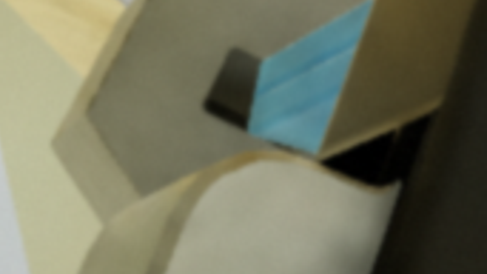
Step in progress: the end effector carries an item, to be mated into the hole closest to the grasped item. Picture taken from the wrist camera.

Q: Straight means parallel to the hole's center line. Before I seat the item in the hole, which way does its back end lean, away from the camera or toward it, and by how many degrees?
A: Away from the camera, by 10.0 degrees.

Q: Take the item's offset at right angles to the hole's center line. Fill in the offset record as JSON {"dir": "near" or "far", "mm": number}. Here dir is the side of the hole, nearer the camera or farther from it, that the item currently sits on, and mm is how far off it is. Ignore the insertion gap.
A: {"dir": "near", "mm": 3.4}

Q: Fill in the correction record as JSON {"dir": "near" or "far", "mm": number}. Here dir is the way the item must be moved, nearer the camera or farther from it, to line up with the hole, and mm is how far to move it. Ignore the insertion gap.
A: {"dir": "far", "mm": 3.4}

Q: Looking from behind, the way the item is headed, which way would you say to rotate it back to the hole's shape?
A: Clockwise.

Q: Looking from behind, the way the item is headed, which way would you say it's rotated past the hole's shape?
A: Counterclockwise.

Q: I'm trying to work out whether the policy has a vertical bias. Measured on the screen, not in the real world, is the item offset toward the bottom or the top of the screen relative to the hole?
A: Bottom
